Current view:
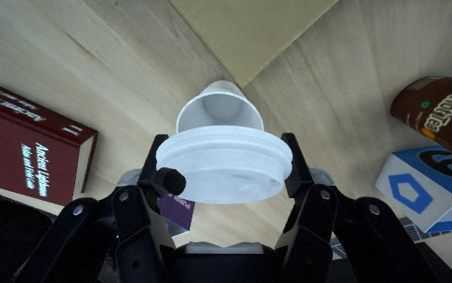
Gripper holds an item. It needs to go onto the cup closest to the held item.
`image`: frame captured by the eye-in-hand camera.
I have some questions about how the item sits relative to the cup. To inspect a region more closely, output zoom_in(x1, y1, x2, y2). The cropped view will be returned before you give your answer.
zoom_in(120, 40, 330, 250)
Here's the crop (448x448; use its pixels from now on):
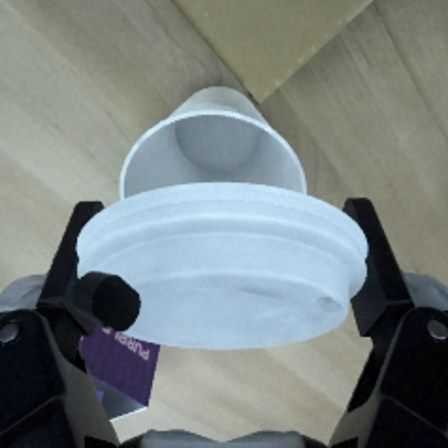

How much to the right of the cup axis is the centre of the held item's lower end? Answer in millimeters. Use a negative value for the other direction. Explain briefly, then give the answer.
Leading end at [222, 272], cup at [213, 204]
Gap along the axis ≈ 39.6 mm
Pushed straight on, it lands at [224, 203]
Its miss has a component of 11.0 px to the right
Scale that way ≈ 2.42 px/mm
Offset = 11.0 / 2.42 = 4.5 mm
=> 4.5

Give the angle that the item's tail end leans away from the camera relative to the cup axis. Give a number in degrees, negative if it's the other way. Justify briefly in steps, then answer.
Leading end at [222, 272]
10 mm back along its center line: [222, 304]
If it were straight, that would be at [222, 297]
The difference has a component of 8.5 px further from the camera
At about 2.38 px/mm, that's 8.5 / 2.38 = 3.6 mm
Its tail end leans asin(3.6 / 10) = 21° that way, so its leading end points nearer to the camera
=> 21

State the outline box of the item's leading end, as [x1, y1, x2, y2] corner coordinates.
[77, 182, 367, 314]

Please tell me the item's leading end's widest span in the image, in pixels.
289

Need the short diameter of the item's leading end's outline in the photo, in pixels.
132

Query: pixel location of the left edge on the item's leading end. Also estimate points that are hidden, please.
[84, 269]

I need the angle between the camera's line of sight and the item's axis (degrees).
65
